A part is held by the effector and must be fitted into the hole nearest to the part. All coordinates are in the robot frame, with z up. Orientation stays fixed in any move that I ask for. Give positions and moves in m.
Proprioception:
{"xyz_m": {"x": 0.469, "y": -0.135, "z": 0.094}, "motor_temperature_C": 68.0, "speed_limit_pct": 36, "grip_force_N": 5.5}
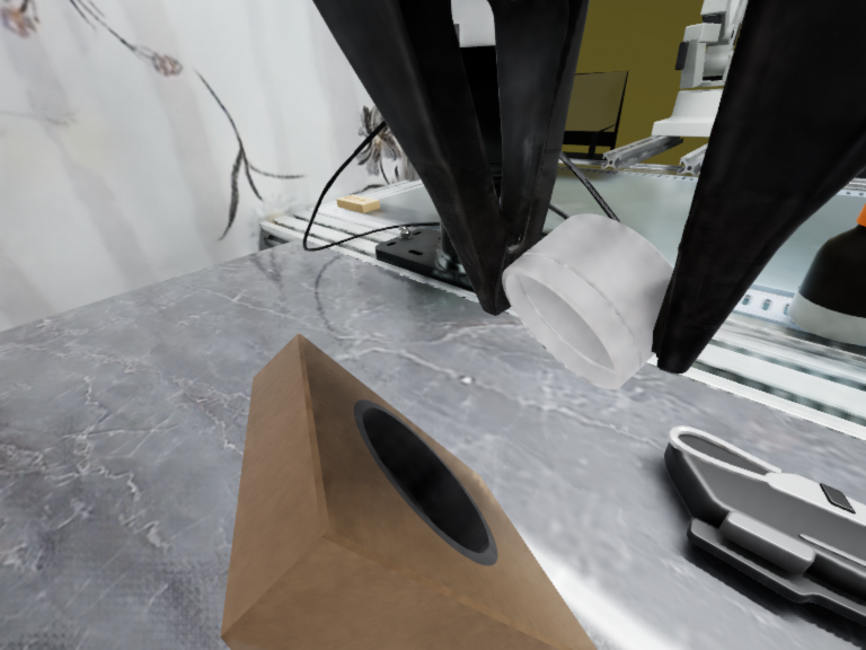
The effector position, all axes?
{"x": 0.469, "y": -0.135, "z": 0.094}
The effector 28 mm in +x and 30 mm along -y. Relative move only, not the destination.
{"x": 0.028, "y": -0.030, "z": 0.000}
